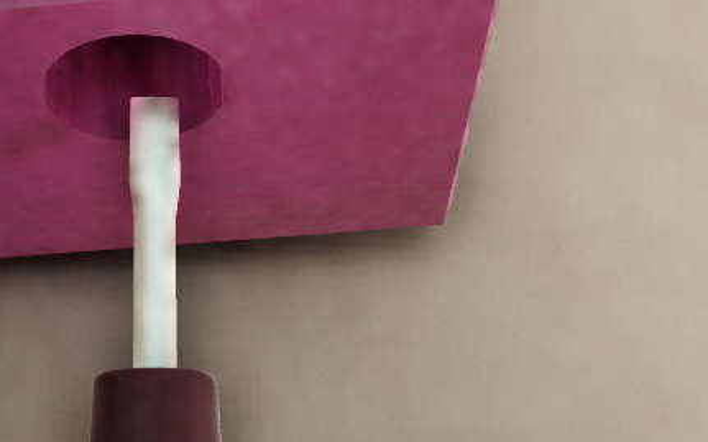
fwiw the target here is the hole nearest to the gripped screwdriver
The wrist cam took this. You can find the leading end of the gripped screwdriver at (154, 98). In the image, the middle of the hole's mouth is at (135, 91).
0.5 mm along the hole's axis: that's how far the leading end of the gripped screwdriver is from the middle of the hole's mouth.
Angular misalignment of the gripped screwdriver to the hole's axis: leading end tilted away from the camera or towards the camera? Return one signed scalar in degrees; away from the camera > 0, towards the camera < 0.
-12.4
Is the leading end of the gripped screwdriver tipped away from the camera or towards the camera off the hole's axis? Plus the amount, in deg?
12.4° towards
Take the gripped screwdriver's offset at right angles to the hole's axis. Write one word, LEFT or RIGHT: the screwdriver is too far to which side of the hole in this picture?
RIGHT
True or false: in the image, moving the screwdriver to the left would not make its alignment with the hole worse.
True
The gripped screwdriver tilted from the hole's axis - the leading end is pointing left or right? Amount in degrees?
1.2° right
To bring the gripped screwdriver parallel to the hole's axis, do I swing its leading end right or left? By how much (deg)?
1.2° left
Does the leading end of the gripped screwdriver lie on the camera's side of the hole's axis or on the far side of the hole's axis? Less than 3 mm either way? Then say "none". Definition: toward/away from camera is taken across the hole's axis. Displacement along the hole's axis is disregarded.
none
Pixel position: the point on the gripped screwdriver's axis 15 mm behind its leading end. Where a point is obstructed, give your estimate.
(154, 282)
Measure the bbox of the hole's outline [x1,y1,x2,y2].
[41, 34, 227, 140]
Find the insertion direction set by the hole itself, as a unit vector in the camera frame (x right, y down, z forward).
[-0.03, -0.87, 0.49]
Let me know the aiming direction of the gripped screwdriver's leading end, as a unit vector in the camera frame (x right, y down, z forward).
[-0.01, -0.96, 0.29]
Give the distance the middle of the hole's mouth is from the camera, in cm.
9.0 cm
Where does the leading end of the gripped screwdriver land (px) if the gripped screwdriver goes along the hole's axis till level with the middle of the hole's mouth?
(154, 92)
